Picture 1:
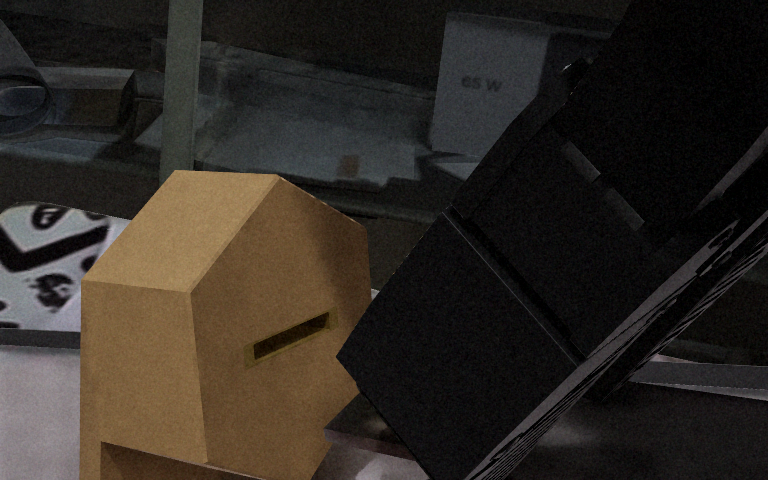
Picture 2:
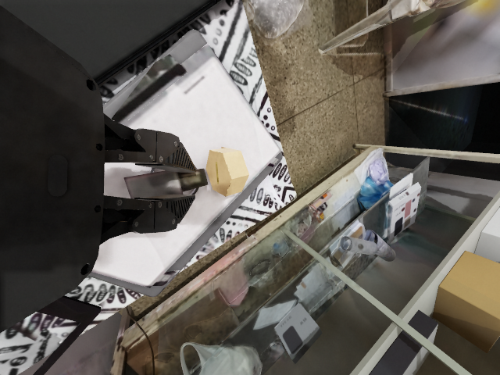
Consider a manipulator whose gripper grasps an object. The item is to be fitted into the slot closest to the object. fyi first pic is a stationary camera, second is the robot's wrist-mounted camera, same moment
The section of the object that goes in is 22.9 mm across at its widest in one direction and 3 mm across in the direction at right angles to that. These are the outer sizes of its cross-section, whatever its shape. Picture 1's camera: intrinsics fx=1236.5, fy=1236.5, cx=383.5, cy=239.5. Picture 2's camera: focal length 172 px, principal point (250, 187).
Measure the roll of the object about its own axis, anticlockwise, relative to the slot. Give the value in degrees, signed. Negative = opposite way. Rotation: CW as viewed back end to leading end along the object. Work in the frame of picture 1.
11
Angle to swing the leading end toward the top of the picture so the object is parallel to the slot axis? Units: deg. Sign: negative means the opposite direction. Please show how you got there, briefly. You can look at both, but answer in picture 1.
Leading end at (351, 404)
50 mm back along its center line: (585, 441)
If it were straight, that would be at (585, 444)
The difference has a component of 2.8 px toward the top of the picture
At about 5.8 px/mm, that's 2.8 / 5.8 = 0.5 mm
Its back end leans asin(0.5 / 50) = 1° that way, so its leading end points toward the bottom of the picture
So: 1
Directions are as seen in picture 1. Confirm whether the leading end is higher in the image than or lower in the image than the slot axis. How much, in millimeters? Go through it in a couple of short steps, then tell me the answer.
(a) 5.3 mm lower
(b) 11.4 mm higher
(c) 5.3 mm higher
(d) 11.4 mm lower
Leading end at (351, 404), slot at (293, 336)
Gap along the axis ≈ 8.3 mm
Pushed straight in, it lands at (317, 399)
Its miss has a component of 58.0 px toward the bottom of the picture
Scale that way ≈ 5.11 px/mm
Offset = 58.0 / 5.11 = 11.4 mm
So: d
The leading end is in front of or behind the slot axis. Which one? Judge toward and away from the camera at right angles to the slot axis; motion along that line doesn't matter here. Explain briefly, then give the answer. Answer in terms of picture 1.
Picture 1: leading end at (351, 404), slot at (293, 336)
Picture 2: leading end at (206, 176), slot at (217, 173)
Let g be the gap along the axis, d the offset away from picture 1's camera, and s the offset downward in picture 1
s ≈ 11.3 mm
In picture 1 it looks 13.2 mm out along the axis: 0.79 g + 0.61 d - 0.02 s = 13.2
In picture 2 it looks 1.0 mm across the axis (down is positive): 0.75 d - 0.66 s = 1.0
Solving: g = 8.3 mm, d = 11.3 mm
So: behind
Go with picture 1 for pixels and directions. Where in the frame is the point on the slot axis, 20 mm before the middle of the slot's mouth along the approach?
(378, 348)
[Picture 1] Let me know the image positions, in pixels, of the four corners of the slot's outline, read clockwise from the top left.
(253, 344), (328, 311), (330, 329), (255, 363)
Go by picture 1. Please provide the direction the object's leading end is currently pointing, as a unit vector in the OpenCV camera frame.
[-0.83, -0.05, 0.56]
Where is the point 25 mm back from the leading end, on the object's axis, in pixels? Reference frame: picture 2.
(187, 180)
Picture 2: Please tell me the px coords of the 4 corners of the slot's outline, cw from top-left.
(215, 163), (217, 164), (218, 182), (217, 181)
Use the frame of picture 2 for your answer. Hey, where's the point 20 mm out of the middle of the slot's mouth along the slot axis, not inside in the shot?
(202, 176)
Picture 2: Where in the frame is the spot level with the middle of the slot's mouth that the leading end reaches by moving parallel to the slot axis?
(211, 175)
